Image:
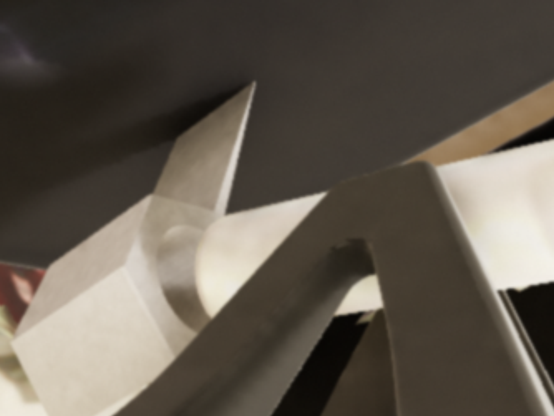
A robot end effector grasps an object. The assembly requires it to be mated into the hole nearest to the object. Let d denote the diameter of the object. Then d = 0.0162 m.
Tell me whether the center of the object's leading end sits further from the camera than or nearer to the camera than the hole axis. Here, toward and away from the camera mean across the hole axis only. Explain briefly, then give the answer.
Leading end at (220, 274), hole at (201, 279)
Gap along the axis ≈ 7.4 mm
Pushed straight in, it lands at (185, 296)
Its miss has a component of 22.6 px nearer to the camera
Scale that way ≈ 4.24 px/mm
Offset = 22.6 / 4.24 = 5.3 mm
Answer: nearer

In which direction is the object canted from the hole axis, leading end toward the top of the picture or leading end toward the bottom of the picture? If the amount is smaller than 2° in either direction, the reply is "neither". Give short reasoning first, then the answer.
Leading end at (220, 274)
50 mm back along its center line: (541, 211)
If it were straight, that would be at (495, 97)
The difference has a component of 119.4 px toward the bottom of the picture
At about 8.12 px/mm, that's 119.4 / 8.12 = 14.7 mm
Its rear end leans asin(14.7 / 50) = 17° that way, so its leading end points toward the top of the picture
Answer: up

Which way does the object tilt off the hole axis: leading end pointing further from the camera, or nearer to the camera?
further
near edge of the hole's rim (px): (166, 301)
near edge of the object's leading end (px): (190, 292)
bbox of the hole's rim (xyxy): [156, 224, 242, 337]
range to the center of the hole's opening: 13.2 cm
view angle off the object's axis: 52°
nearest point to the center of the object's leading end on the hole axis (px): (235, 257)
